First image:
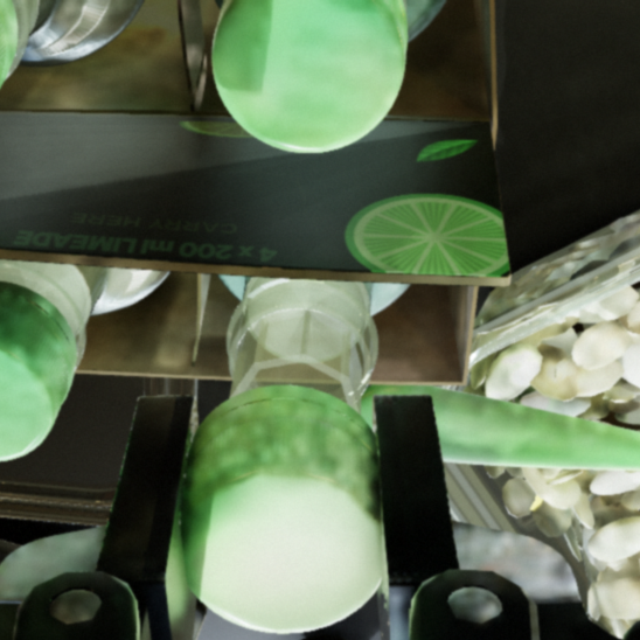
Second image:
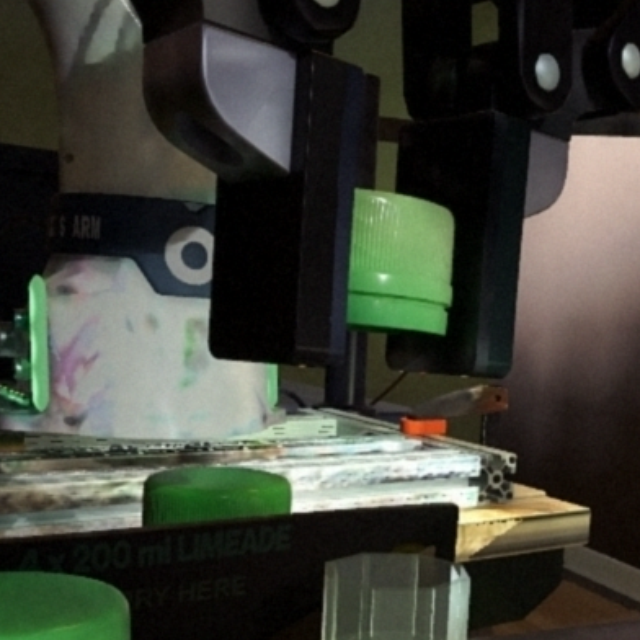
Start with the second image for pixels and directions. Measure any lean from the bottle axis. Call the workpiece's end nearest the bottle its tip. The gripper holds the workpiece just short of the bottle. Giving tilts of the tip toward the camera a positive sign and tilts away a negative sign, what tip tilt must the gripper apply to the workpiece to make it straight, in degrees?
-4°

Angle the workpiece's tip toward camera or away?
away

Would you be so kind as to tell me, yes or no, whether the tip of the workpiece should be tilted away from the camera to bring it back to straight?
Yes

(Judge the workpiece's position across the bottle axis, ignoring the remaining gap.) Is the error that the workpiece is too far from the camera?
Yes

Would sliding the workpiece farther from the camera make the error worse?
Yes

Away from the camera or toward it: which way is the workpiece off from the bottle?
away

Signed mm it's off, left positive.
7.1 mm
